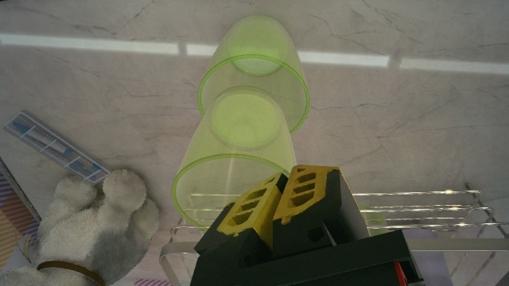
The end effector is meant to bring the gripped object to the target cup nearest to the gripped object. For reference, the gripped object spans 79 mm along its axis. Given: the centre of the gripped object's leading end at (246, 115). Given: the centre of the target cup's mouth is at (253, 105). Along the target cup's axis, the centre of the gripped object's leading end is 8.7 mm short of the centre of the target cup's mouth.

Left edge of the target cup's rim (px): (200, 100)
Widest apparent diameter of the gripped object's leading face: 73 px
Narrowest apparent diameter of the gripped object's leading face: 58 px
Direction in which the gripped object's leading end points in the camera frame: [0.05, -0.67, 0.74]
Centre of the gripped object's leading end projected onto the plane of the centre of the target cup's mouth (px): (246, 108)
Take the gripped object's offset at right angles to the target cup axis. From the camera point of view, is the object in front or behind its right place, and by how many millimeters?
Behind, 3.2 mm
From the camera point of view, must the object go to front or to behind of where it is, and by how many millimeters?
To front, 3.2 mm
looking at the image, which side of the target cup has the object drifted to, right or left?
left
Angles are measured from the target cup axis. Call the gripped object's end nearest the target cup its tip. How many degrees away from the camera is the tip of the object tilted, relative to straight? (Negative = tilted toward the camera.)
2°
